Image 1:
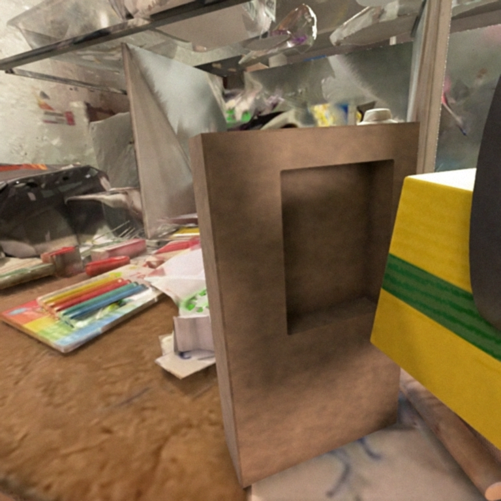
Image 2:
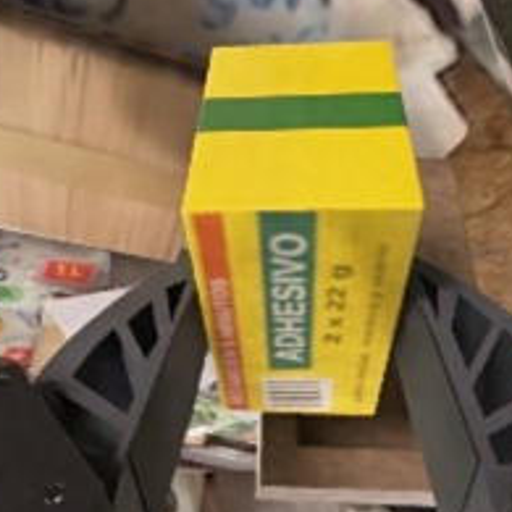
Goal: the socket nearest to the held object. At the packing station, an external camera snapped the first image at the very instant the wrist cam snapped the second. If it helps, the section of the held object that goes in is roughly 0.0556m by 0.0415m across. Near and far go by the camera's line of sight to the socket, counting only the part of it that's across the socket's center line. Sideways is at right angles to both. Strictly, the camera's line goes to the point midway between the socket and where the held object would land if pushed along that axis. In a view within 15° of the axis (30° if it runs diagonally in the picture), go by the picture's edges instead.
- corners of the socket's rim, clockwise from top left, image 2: (294, 281), (416, 287), (438, 452), (296, 446)
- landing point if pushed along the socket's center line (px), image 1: (391, 244)
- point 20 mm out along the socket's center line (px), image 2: (374, 334)

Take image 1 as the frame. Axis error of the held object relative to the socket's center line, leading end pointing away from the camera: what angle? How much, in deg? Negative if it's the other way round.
-10

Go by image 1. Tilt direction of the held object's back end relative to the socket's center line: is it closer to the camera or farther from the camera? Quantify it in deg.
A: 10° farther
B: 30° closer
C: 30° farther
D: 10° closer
A
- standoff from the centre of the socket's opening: 16.7 mm
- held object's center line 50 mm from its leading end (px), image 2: (296, 211)
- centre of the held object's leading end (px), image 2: (298, 330)
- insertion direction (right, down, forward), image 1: [-0.34, -0.25, 0.91]

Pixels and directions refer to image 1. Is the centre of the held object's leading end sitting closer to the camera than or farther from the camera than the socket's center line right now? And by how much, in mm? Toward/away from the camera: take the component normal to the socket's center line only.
farther, 21.2 mm
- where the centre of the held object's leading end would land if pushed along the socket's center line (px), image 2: (293, 351)
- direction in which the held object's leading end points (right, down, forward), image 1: [-0.45, -0.38, 0.81]
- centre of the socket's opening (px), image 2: (361, 360)
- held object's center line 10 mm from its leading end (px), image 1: (459, 269)

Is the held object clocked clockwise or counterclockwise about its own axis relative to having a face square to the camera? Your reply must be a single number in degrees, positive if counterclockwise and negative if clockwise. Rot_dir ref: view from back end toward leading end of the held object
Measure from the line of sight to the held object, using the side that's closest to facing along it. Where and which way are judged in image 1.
25

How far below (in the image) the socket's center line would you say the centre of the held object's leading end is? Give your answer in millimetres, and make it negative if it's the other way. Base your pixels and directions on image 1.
-7.8

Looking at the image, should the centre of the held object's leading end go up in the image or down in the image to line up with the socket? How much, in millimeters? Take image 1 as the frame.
down, 7.8 mm

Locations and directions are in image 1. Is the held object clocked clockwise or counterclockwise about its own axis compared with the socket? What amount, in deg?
clockwise, 1°
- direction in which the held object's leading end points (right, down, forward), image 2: [0.07, 0.64, 0.76]

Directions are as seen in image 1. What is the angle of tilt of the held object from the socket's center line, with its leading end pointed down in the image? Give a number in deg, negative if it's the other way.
-5
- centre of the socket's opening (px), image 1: (340, 248)
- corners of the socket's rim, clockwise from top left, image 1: (279, 169), (394, 158), (385, 308), (287, 335)
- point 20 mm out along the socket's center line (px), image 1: (380, 265)
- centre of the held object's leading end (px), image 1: (429, 256)

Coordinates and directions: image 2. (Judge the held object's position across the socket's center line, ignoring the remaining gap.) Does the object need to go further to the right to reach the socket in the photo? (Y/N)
Y

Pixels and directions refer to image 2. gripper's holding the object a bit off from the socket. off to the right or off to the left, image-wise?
to the left
